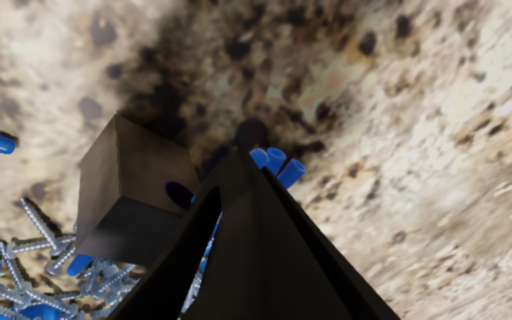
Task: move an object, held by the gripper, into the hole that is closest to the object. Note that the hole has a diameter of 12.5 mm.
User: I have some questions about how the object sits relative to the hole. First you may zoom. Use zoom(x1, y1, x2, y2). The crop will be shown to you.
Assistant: zoom(140, 120, 330, 310)
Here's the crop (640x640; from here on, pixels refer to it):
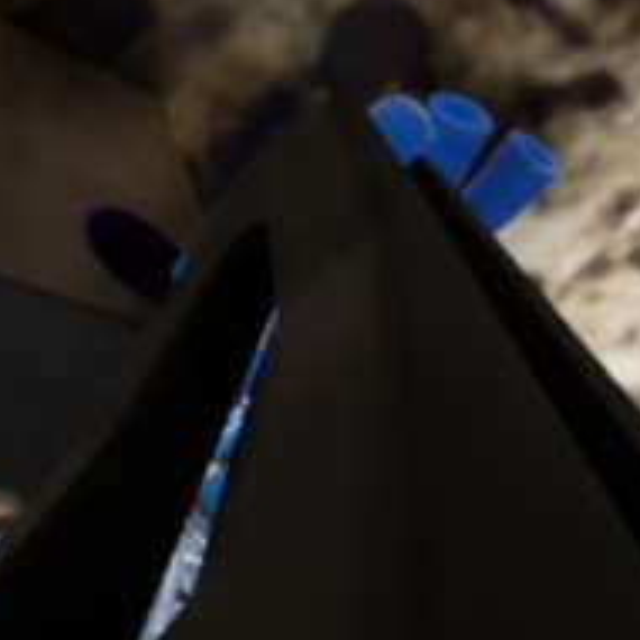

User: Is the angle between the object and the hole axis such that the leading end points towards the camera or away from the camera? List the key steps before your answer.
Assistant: If it were straight, the object would be seen about 62° from end-on
It's seen about 60° from end-on
Its tail end leans 62 - 60 = 2° towards the camera, so its leading end points away from the camera
Answer: away

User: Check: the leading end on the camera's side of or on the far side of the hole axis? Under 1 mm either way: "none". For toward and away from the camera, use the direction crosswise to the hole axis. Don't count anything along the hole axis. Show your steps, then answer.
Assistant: Leading end at [209, 297], hole at [140, 254]
Gap along the axis ≈ 3.0 mm
Pushed straight in, it lands at [190, 318]
Its miss has a component of 15.3 px towards the camera
Scale that way ≈ 5.08 px/mm
Offset = 15.3 / 5.08 = 3.0 mm
Answer: camera's side
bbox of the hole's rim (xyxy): [86, 208, 191, 302]
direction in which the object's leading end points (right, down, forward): [-0.71, 0.63, 0.30]
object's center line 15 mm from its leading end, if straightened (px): [308, 190]
